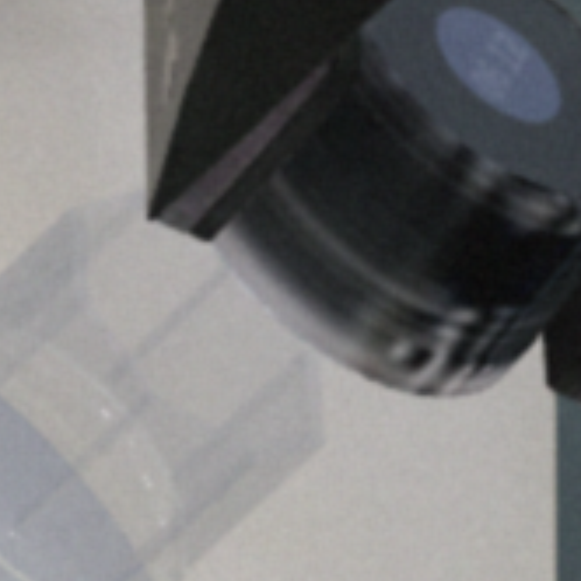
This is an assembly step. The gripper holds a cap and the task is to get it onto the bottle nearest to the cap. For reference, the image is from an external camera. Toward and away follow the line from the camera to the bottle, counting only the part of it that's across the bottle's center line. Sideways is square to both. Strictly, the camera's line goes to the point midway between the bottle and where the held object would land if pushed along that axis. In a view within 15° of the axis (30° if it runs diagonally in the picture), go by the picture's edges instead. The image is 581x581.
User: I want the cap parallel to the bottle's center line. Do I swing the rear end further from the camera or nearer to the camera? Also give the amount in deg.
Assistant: 1 deg further

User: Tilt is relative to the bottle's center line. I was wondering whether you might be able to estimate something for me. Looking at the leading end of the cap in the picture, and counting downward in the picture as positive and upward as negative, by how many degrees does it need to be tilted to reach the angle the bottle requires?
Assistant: -5°

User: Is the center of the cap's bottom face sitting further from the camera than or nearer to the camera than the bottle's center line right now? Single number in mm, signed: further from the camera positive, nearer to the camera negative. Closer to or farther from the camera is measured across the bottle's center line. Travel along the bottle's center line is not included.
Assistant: 8.5
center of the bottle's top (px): [199, 324]
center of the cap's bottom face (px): [346, 241]
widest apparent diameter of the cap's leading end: 417 px
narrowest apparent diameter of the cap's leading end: 210 px
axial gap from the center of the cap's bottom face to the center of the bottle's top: 9.5 mm
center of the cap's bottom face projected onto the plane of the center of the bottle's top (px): [266, 314]
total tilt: 5 deg
